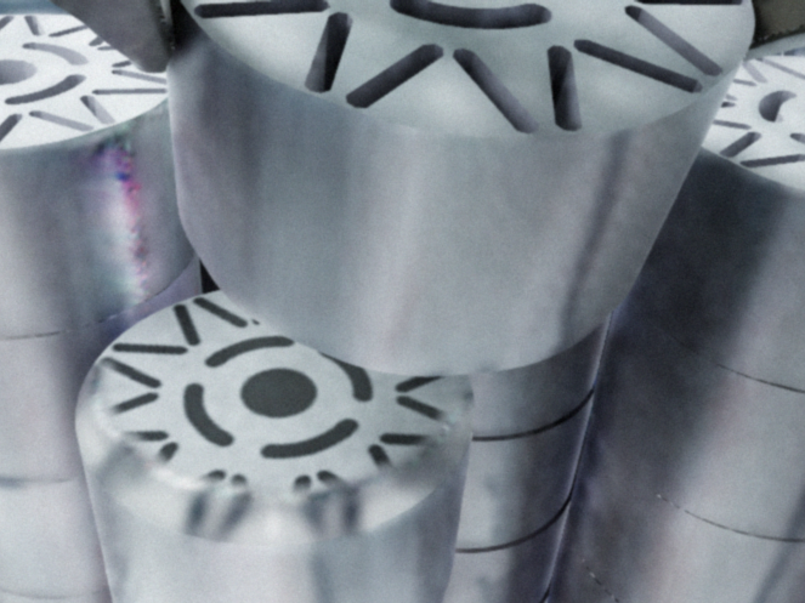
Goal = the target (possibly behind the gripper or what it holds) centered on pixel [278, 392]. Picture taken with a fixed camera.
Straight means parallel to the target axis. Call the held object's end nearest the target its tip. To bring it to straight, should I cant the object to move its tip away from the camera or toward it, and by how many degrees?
Tip toward the camera, 14°

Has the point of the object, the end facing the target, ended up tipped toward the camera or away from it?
Away from it

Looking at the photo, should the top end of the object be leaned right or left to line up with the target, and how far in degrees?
Left, 3°

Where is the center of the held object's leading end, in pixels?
(414, 189)

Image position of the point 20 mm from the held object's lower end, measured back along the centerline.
(433, 84)

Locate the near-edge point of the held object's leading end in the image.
(419, 376)

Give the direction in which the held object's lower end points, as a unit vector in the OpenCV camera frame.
[-0.10, 0.61, 0.78]

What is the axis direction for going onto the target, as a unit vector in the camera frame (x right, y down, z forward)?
[-0.04, 0.79, 0.61]

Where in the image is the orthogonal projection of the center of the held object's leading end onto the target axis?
(272, 185)

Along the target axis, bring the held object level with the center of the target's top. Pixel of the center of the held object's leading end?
(398, 395)

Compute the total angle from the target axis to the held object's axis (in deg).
14
